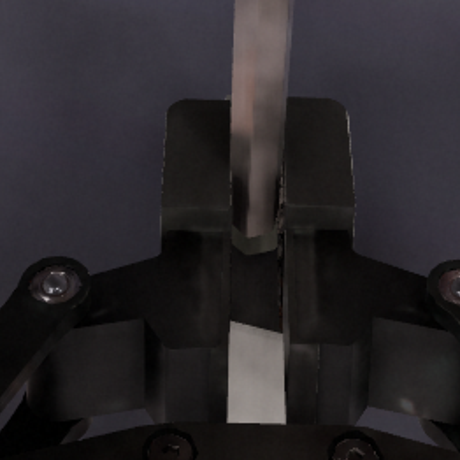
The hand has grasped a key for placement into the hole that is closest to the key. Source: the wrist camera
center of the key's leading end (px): [253, 214]
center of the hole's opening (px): [253, 230]
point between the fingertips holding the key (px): [254, 151]
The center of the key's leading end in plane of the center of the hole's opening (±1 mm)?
no
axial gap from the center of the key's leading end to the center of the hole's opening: 9 mm
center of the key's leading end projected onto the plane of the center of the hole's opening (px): [251, 268]
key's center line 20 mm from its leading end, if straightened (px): [257, 89]
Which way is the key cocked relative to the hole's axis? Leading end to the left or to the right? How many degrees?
1° left
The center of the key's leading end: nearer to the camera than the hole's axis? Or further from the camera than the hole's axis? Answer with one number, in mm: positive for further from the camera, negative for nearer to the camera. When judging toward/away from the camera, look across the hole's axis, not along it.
-5
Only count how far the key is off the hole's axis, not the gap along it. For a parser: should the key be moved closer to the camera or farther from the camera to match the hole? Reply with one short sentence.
It should be moved farther from the camera.
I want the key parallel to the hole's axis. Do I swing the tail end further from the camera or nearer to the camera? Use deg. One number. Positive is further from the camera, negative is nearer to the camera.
14
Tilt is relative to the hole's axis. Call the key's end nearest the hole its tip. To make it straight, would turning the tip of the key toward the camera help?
Yes
